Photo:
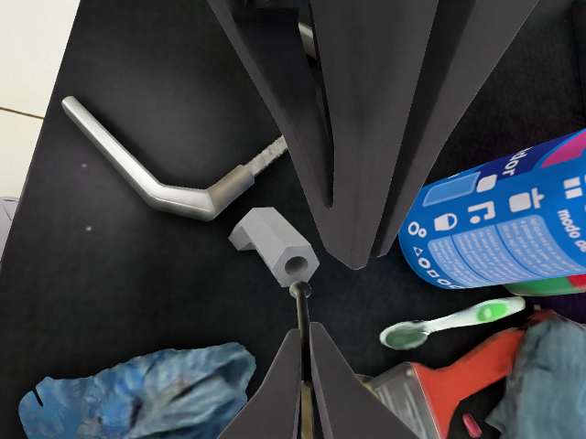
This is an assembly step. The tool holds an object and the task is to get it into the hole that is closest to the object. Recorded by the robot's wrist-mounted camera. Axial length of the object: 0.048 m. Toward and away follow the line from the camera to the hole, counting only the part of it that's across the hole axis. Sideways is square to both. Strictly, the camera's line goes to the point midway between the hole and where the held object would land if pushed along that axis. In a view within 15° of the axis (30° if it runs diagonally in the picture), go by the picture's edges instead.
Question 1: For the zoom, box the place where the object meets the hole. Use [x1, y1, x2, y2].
[240, 220, 370, 350]
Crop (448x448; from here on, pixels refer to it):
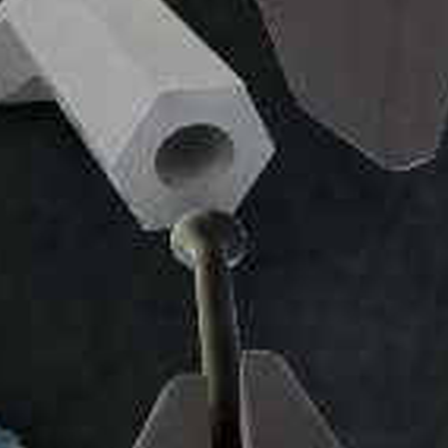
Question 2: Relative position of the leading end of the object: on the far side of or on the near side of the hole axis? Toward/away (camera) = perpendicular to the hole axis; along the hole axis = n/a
far side
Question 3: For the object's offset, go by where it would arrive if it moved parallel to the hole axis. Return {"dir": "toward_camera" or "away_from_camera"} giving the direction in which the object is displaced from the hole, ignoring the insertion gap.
{"dir": "away_from_camera"}
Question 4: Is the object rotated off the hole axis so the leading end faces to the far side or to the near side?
far side
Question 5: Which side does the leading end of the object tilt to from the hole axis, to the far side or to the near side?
far side
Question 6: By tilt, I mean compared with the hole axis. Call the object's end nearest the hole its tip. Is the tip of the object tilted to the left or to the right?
The tip is tilted to the right.
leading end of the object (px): [208, 235]
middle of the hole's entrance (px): [195, 158]
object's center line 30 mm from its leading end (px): [215, 413]
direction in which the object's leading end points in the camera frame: [0.00, -0.34, 0.94]
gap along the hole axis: 2.8 mm
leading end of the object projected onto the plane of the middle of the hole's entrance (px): [198, 223]
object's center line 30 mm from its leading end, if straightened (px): [339, 406]
